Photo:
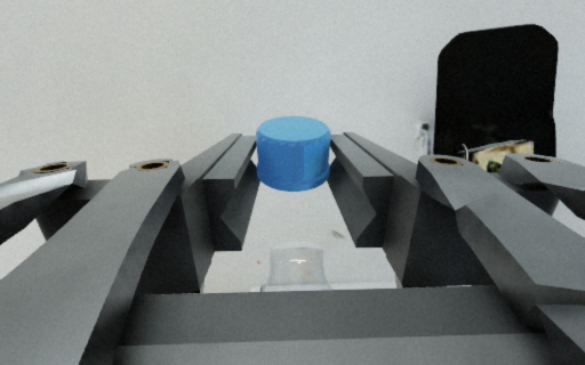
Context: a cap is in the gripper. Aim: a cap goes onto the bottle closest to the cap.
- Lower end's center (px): (293, 170)
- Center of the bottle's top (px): (296, 250)
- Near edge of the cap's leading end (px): (293, 191)
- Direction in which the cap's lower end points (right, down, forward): [0.00, 0.83, 0.55]
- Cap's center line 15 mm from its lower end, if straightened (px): (291, 137)
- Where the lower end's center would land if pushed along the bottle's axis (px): (296, 252)

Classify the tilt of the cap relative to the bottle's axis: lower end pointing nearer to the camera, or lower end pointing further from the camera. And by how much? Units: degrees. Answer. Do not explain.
Further, 27°

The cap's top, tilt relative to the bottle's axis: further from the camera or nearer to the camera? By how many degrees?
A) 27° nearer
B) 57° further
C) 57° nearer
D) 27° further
A

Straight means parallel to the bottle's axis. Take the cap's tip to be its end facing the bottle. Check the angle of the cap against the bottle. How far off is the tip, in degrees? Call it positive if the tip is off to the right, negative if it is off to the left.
-2°

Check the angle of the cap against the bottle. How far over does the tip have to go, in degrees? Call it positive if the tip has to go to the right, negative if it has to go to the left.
+2°

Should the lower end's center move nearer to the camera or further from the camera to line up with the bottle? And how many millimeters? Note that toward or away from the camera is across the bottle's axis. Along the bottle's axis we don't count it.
Further, 1.6 mm
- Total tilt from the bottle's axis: 27°
